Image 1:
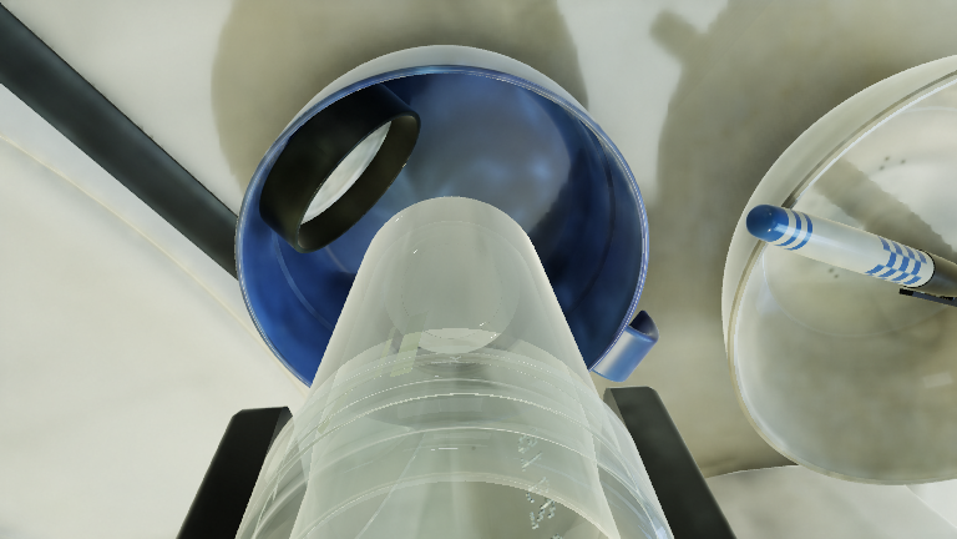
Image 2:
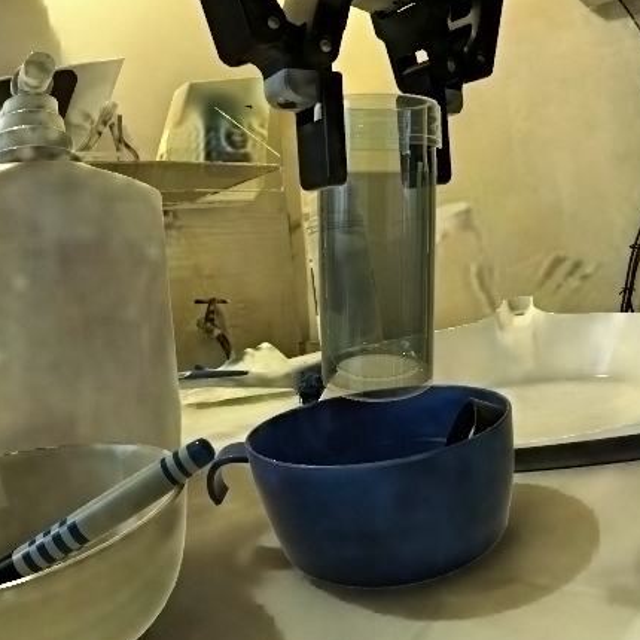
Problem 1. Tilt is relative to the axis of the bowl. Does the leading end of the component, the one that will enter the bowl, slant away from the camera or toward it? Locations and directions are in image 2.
away
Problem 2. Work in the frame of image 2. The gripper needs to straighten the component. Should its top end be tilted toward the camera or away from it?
away
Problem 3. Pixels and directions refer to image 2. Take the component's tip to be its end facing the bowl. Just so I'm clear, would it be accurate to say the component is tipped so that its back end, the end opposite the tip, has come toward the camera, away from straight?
Yes
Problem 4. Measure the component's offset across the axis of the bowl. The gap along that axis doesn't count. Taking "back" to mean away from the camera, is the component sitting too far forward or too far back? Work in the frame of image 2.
too far forward
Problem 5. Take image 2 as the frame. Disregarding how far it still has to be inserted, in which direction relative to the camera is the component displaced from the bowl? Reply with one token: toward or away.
toward
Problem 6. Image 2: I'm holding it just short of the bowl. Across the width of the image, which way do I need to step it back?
To the left.
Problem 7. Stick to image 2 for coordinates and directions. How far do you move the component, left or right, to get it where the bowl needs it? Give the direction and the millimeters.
2.5 mm left
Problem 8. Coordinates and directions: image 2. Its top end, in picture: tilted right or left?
right
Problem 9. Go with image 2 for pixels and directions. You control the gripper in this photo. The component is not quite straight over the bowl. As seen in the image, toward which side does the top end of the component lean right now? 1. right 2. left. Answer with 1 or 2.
1
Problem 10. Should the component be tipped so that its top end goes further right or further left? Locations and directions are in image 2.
left
